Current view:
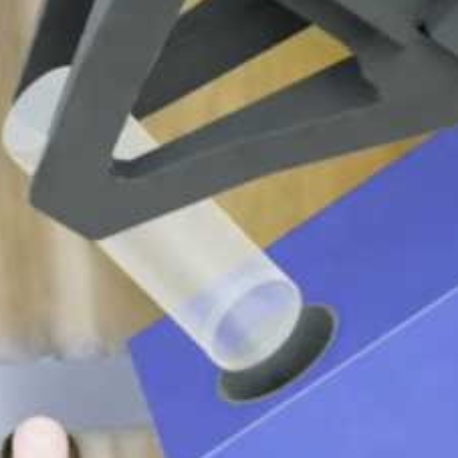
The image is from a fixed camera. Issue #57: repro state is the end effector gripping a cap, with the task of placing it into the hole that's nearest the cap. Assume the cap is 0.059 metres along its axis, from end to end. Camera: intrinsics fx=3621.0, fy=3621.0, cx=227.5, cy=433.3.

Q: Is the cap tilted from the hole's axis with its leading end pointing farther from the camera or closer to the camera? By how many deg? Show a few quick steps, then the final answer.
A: If it were straight, the cap would be seen about 65° from end-on
It's seen about 57° from end-on
Its tail end leans 65 - 57 = 8° closer to the camera, so its leading end points farther from the camera
Final answer: Farther, 8°

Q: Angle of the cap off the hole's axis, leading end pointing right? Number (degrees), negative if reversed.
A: +7

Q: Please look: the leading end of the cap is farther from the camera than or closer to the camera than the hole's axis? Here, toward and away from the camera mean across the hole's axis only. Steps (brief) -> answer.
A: Leading end at x=256, y=324, hole at x=276, y=353
Gap along the axis ≈ 9.3 mm
Pushed straight in, it lands at x=285, y=364
Its miss has a component of 14.0 px closer to the camera
Scale that way ≈ 2.44 px/mm
Offset = 14.0 / 2.44 = 5.7 mm
Final answer: Closer
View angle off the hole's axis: 65°
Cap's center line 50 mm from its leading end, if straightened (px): x=95, y=103
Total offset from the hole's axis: 5.7 mm
